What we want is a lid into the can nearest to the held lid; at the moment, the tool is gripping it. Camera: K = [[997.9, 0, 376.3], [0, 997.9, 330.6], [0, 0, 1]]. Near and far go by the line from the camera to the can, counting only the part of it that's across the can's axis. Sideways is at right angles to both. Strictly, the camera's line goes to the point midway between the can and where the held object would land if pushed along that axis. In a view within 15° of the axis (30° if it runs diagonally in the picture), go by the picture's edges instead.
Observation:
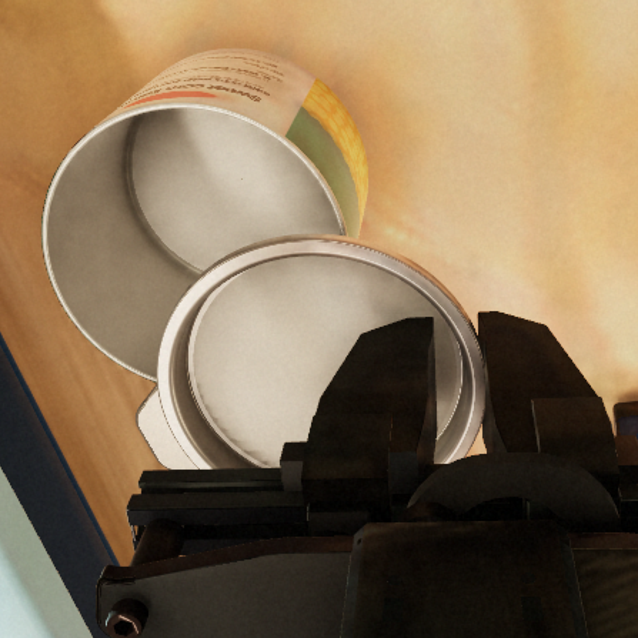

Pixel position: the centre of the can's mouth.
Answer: (195, 257)
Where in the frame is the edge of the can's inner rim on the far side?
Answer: (153, 377)
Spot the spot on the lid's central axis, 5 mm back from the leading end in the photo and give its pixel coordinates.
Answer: (322, 381)
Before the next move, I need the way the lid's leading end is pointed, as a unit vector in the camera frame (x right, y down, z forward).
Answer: [0.05, -0.47, 0.88]
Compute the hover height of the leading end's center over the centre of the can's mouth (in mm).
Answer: 5.9 mm
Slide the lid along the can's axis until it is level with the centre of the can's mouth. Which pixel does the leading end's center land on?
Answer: (328, 354)
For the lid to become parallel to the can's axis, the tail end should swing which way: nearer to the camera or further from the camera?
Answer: nearer
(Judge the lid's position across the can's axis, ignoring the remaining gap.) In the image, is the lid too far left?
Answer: No
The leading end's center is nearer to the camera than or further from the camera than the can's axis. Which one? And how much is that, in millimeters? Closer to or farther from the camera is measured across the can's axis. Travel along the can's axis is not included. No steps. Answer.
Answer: further, 9.4 mm
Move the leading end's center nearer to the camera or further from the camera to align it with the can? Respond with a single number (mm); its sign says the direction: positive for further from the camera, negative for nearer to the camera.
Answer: -9.4
